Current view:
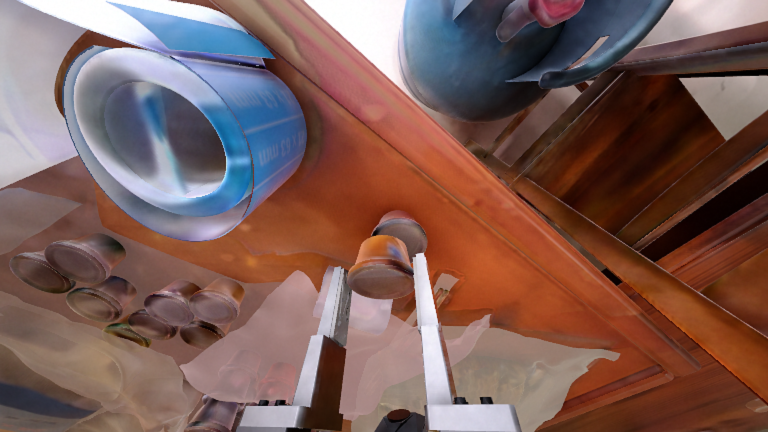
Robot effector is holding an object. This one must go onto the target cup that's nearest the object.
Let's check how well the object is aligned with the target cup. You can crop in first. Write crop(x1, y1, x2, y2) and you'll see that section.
crop(300, 130, 480, 310)
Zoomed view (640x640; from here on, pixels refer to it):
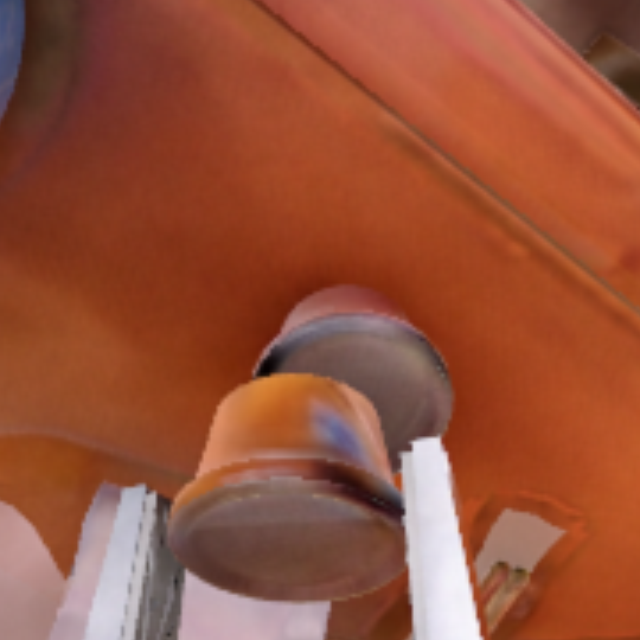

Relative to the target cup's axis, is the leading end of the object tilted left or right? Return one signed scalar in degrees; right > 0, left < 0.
1.2

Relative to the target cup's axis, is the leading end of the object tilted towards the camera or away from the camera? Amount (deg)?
17.0° towards

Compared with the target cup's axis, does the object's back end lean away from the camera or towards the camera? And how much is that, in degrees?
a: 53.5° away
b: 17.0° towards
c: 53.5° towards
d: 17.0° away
d

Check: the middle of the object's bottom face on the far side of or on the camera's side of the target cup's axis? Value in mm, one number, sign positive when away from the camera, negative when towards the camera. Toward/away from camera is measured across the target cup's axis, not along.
-6.2
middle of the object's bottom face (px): [297, 421]
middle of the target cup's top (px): [351, 409]
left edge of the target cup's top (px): [248, 410]
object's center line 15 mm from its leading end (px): [294, 493]
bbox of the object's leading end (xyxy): [215, 370, 378, 466]
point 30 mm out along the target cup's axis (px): [357, 514]
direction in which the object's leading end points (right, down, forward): [0.03, -0.72, 0.69]
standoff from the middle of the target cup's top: 12.2 mm
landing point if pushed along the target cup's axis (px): [298, 384]
